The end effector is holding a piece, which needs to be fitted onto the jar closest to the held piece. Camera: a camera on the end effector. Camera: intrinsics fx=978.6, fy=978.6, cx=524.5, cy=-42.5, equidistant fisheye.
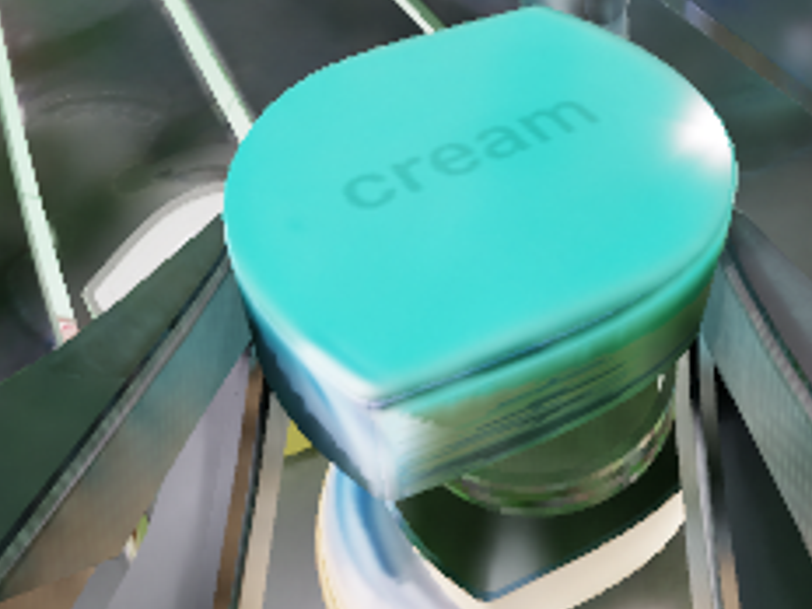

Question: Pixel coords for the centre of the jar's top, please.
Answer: (533, 358)
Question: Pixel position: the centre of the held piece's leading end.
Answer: (481, 262)
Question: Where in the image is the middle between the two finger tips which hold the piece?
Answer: (478, 259)
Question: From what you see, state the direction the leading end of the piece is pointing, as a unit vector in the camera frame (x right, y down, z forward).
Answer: [-0.01, 0.89, 0.45]
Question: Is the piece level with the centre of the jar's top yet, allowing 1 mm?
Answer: No
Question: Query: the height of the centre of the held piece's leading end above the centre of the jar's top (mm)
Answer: 24.6 mm
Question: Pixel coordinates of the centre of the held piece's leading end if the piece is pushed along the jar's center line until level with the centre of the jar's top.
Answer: (503, 381)
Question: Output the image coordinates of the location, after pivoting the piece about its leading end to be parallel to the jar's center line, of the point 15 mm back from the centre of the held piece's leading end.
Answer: (464, 165)
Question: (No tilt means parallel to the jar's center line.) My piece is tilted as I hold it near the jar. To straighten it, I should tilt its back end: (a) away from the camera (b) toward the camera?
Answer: b
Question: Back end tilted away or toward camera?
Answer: away
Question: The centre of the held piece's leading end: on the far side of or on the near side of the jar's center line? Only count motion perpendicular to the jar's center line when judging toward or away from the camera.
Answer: Near side
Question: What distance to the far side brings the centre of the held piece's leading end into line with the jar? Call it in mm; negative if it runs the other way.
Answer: 2.7
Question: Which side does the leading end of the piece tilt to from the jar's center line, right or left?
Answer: Left
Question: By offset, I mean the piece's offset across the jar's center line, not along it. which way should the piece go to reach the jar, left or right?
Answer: right
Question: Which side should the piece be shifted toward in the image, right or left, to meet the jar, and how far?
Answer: Right, 4.1 mm
